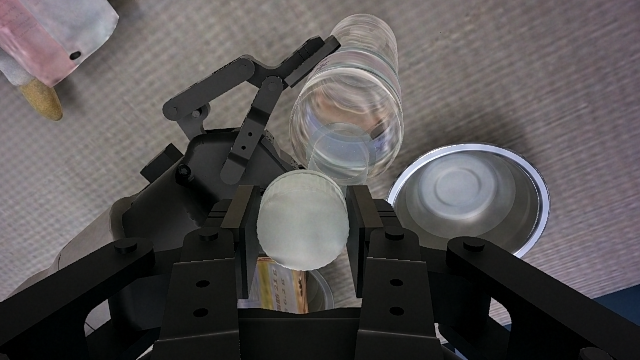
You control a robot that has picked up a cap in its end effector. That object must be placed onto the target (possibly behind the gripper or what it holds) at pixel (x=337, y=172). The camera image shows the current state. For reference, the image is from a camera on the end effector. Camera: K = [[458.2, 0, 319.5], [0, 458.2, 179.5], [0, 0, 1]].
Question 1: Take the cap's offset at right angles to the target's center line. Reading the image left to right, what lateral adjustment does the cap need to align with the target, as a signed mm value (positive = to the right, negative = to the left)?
+9.3 mm
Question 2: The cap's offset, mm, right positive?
-9.3 mm
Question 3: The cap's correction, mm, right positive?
9.3 mm
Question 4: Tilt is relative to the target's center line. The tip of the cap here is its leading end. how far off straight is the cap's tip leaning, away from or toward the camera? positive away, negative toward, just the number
+12°
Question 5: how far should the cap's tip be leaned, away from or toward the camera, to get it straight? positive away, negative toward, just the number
-12°
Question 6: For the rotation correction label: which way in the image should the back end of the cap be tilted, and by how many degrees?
Left, 5°
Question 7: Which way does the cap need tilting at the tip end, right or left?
Right
